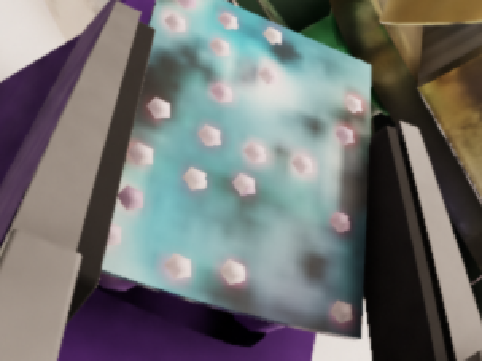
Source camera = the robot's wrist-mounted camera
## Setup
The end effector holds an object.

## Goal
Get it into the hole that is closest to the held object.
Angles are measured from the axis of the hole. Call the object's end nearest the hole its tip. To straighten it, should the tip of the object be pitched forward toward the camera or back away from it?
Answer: The tip should be pitched forward toward the camera.

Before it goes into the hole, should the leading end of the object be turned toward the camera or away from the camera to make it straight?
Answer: toward

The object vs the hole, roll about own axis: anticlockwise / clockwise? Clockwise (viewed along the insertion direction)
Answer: anticlockwise

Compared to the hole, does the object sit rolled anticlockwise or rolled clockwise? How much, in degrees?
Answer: 4° anticlockwise

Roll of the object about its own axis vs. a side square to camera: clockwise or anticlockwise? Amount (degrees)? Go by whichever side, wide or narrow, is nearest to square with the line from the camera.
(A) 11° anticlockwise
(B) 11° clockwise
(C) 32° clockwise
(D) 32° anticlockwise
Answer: D

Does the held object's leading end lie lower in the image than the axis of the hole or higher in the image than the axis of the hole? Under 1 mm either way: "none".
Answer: higher

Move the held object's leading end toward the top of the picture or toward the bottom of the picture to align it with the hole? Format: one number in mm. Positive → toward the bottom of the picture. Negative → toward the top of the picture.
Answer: 1.2

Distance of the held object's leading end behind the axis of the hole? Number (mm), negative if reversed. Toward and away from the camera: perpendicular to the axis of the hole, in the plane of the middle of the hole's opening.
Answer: -1.2

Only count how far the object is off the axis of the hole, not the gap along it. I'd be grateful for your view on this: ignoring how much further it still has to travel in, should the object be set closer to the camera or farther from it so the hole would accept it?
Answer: farther

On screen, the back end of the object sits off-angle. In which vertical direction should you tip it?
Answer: Down
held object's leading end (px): (208, 186)
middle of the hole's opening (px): (206, 195)
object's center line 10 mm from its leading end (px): (233, 164)
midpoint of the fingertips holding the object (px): (258, 104)
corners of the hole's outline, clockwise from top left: (161, 43), (305, 132), (261, 357), (66, 273)
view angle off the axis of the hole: 37°
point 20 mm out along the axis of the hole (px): (276, 157)
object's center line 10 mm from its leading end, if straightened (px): (241, 167)
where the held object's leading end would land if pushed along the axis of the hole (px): (198, 191)
